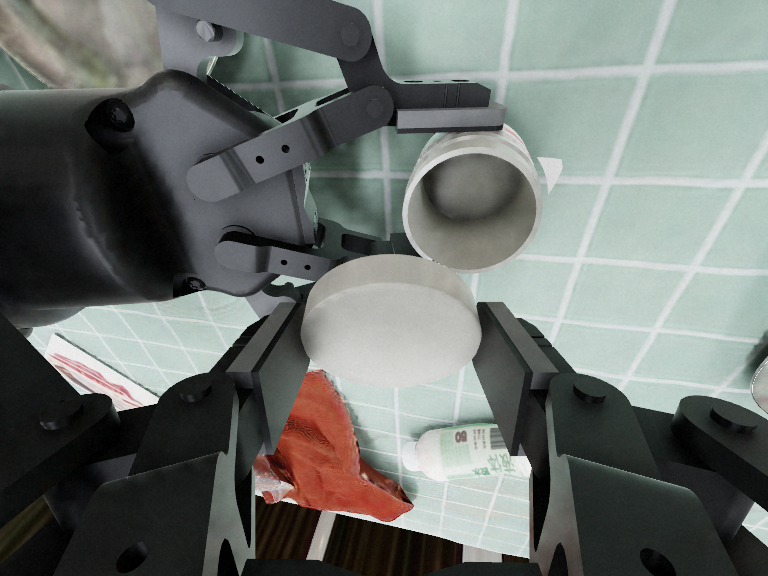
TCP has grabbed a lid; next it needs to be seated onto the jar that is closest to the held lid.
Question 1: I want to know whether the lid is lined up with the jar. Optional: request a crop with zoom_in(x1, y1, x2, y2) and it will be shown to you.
zoom_in(220, 70, 580, 430)
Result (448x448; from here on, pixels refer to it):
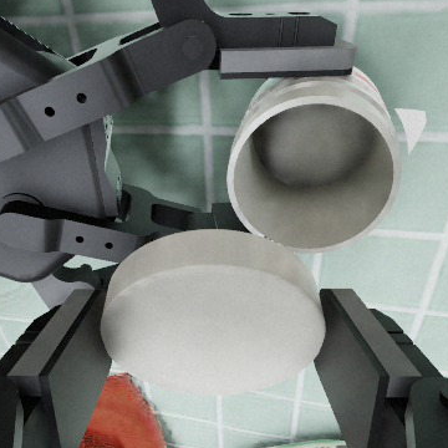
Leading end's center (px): [212, 306]
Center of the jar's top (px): [309, 184]
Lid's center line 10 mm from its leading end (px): [212, 339]
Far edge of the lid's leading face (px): [204, 360]
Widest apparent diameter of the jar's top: 177 px
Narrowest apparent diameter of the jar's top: 156 px
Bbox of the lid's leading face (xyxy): [108, 227, 317, 360]
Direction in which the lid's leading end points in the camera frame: [0.01, -0.73, 0.69]
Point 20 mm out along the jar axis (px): [308, 220]
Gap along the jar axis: 30.5 mm
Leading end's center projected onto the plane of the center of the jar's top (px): [231, 243]
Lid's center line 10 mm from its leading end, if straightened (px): [203, 334]

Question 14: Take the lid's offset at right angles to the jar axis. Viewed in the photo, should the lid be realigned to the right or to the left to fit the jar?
Right

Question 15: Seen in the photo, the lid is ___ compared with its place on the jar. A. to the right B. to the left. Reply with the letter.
B

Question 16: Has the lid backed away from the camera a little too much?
Yes

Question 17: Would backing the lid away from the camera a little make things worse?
Yes

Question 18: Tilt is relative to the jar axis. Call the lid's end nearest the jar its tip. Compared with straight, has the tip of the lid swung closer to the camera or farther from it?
closer

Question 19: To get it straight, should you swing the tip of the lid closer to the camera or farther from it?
farther

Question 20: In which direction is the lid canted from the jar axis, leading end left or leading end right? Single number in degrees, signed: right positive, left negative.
-12

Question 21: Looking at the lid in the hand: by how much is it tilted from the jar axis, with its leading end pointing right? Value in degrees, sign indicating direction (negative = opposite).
-12
